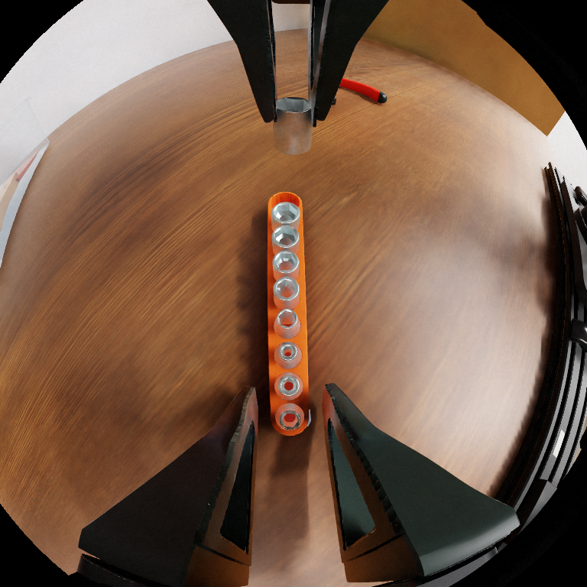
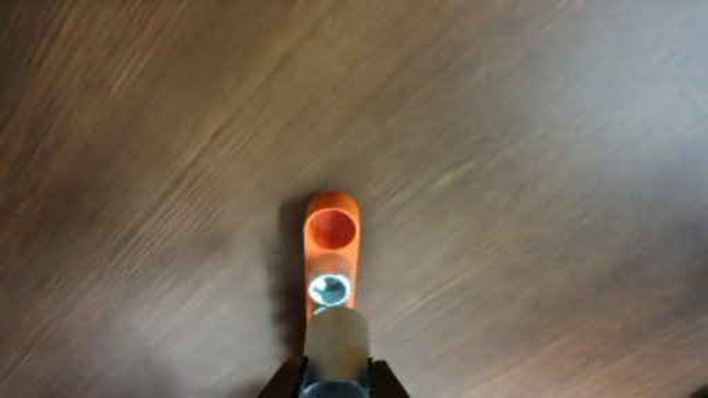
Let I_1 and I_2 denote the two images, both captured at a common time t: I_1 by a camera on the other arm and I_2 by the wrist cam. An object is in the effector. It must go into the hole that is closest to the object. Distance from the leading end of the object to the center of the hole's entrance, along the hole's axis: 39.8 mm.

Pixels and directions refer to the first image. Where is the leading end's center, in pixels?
(292, 145)

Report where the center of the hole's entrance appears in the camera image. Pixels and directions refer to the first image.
(284, 202)

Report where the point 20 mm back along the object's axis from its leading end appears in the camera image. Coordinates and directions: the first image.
(293, 104)

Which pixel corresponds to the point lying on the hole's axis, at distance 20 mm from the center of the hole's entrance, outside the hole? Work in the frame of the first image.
(284, 175)

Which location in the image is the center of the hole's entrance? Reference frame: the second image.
(331, 230)

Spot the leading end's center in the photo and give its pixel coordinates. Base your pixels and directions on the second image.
(337, 327)

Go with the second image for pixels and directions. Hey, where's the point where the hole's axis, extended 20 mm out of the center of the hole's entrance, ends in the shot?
(329, 269)

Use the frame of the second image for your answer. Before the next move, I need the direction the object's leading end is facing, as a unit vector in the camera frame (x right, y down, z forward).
[-0.01, -0.51, 0.86]

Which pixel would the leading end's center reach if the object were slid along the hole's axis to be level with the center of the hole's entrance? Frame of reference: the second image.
(340, 236)

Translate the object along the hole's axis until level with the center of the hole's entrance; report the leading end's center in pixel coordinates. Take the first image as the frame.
(290, 205)

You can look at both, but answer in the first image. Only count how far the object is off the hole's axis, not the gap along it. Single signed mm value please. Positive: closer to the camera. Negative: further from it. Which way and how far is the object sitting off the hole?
2

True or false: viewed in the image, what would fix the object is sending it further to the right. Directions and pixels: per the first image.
False

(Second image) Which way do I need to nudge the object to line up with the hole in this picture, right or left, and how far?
Left, 3 mm

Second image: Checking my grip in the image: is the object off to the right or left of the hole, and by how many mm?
Right, 3 mm
